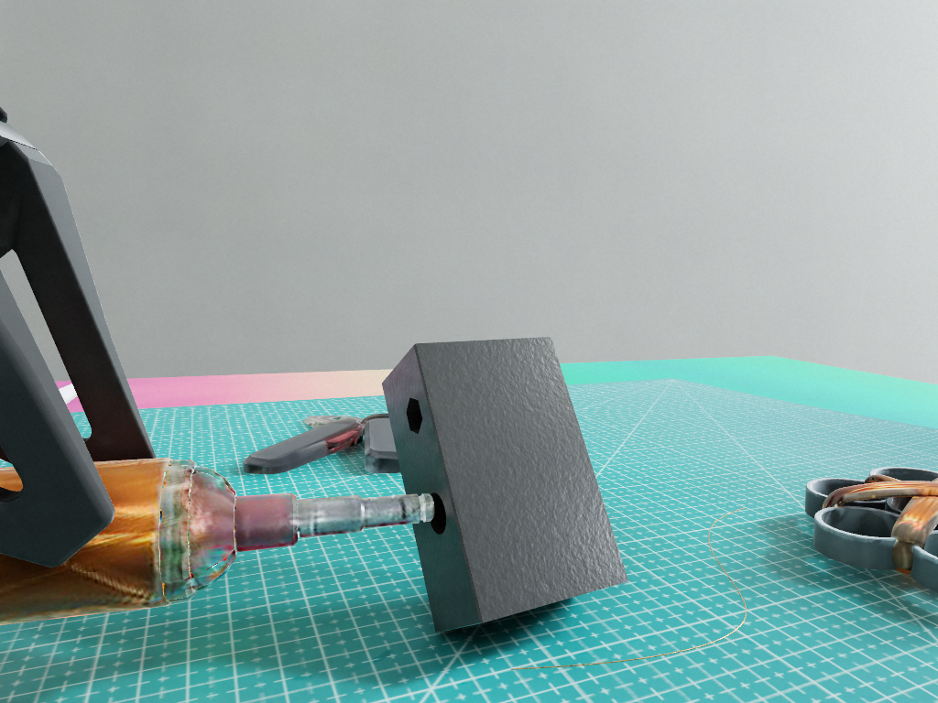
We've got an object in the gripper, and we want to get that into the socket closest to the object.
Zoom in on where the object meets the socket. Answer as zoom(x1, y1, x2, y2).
zoom(280, 380, 480, 580)
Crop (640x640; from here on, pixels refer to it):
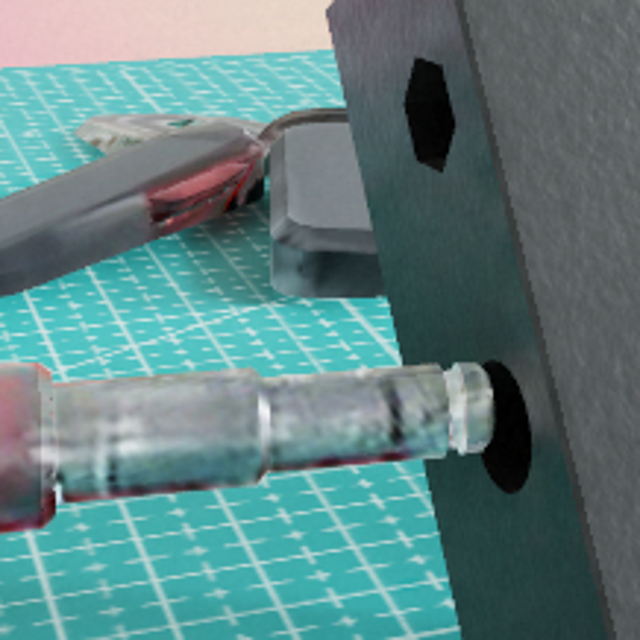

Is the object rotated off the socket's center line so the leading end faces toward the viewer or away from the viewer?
Toward

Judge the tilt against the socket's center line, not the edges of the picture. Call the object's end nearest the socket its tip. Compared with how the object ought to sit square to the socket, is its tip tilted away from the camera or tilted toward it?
Toward it

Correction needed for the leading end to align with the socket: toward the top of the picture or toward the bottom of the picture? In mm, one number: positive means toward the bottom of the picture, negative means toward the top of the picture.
2

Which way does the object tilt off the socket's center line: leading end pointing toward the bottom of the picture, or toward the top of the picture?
Down

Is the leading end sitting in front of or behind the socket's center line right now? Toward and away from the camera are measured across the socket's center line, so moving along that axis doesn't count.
In front

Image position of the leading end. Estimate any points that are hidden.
(486, 406)

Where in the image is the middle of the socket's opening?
(501, 426)

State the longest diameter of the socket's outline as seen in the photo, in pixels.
135

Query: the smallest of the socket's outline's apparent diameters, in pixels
56

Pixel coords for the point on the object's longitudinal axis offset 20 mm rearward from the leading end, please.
(221, 429)

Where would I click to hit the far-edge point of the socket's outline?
(474, 431)

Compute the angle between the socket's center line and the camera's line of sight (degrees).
65

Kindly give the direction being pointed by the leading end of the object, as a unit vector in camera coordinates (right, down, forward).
[0.96, -0.02, 0.27]

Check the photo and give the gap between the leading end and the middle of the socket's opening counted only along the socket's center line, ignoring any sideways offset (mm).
1

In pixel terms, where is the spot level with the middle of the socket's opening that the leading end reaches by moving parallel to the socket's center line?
(502, 403)

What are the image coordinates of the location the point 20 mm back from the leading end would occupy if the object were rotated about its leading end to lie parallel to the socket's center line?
(235, 451)
